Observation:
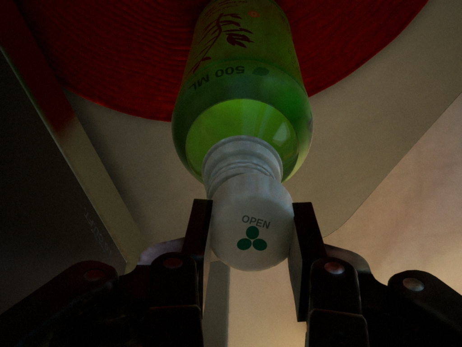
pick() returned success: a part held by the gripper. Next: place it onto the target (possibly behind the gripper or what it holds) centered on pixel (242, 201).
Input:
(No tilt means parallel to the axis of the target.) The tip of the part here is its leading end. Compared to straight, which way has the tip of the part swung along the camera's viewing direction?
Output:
Away from the camera
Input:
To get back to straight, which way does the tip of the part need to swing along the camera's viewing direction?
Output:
Toward the camera
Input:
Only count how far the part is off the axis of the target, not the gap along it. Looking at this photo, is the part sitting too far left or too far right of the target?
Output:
It's sitting too far right.
